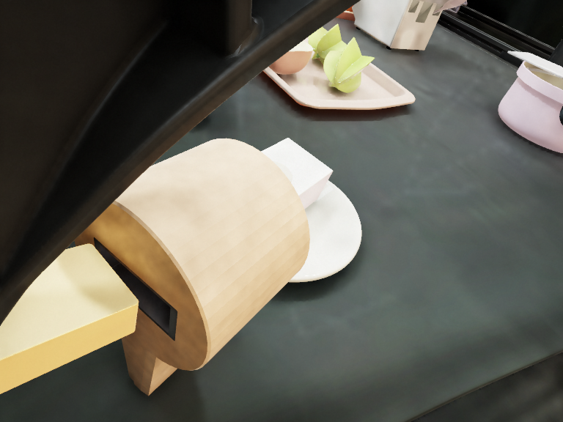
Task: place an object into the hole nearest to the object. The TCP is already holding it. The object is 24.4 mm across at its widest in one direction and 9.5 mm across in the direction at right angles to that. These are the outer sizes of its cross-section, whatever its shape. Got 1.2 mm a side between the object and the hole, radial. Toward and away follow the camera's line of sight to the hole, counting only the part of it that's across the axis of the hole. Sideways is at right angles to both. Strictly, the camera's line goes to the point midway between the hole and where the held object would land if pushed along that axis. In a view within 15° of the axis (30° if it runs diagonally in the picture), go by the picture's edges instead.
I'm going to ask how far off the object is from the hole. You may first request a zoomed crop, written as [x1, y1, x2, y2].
[0, 132, 290, 422]
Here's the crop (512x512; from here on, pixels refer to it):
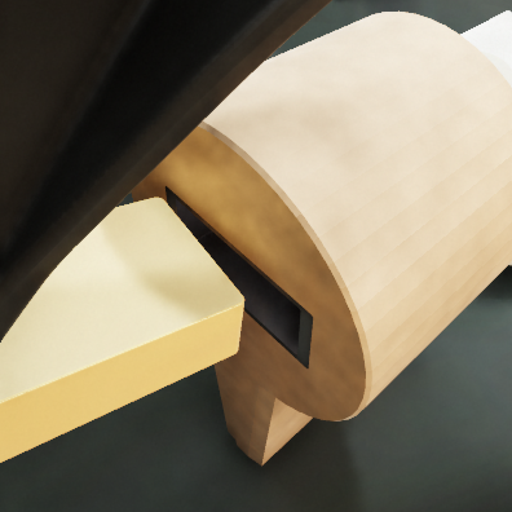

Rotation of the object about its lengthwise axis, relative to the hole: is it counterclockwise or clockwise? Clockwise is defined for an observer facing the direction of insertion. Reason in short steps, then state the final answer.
Across its leading end, its midline runs from (159, 220) to (244, 327)
Matched to the hole, that would run from (160, 214) to (243, 332)
So it's rolled about 5° counterclockwise
=> counterclockwise

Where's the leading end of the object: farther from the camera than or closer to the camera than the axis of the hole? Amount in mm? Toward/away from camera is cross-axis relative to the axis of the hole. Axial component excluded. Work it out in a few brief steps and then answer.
Leading end at (199, 270), hole at (236, 276)
Gap along the axis ≈ 4.4 mm
Pushed straight in, it lands at (226, 253)
Its miss has a component of 5.7 px closer to the camera
Scale that way ≈ 2.62 px/mm
Offset = 5.7 / 2.62 = 2.2 mm
=> closer, 2.2 mm

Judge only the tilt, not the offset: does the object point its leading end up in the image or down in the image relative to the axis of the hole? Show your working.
Leading end at (199, 270)
20 mm back along its center line: (34, 328)
If it were straight, that would be at (51, 365)
The difference has a component of 40.1 px up in the image
At about 8.48 px/mm, that's 40.1 / 8.48 = 4.7 mm
Its tail end leans asin(4.7 / 20) = 14° that way, so its leading end points down in the image
=> down

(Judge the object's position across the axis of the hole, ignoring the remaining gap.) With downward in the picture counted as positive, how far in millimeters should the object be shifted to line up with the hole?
+3.7 mm

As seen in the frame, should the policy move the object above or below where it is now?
Below
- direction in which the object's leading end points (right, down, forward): [0.66, -0.20, 0.73]
